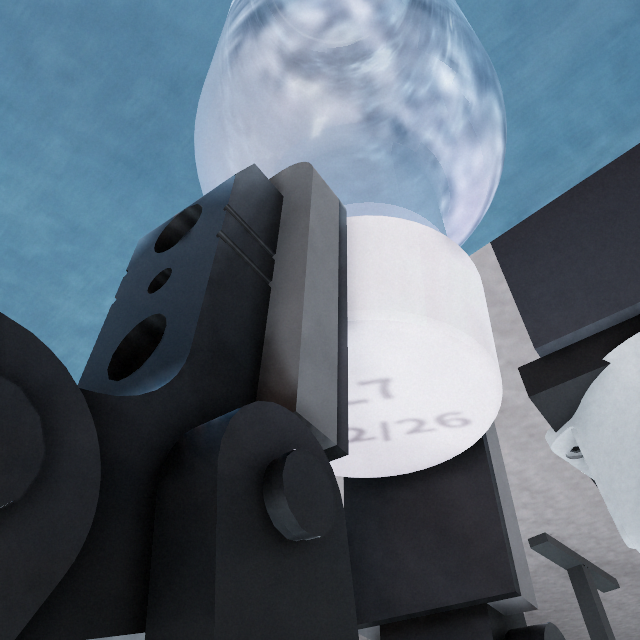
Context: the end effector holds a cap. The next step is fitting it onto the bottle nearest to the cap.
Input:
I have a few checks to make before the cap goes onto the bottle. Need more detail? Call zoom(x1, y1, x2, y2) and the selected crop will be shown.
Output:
zoom(150, 90, 510, 450)
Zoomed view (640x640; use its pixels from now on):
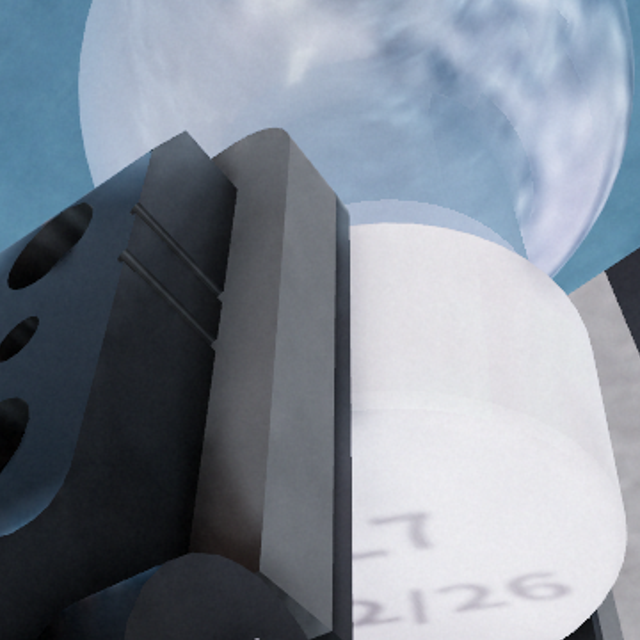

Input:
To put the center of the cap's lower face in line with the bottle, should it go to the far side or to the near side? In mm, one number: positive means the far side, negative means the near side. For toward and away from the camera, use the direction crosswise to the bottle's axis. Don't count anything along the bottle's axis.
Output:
-2

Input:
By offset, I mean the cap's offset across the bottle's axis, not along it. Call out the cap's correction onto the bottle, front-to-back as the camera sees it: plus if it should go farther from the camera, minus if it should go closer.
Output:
-2 mm

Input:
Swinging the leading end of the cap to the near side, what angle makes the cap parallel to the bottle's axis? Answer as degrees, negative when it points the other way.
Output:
-1

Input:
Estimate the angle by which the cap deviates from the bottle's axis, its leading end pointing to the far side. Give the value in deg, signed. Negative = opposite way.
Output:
-1

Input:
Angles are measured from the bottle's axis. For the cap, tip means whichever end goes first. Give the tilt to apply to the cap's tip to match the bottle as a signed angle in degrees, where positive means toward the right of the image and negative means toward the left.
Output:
-3°

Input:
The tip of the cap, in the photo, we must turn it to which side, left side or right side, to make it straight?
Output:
left
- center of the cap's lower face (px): (382, 392)
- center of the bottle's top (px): (376, 341)
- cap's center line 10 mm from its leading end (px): (386, 490)
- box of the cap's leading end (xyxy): [175, 221, 592, 520]
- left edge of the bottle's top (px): (214, 364)
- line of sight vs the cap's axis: 44 degrees
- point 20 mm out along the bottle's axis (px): (402, 537)
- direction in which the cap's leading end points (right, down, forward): [0.02, -0.71, 0.70]
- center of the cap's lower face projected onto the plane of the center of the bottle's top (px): (377, 358)
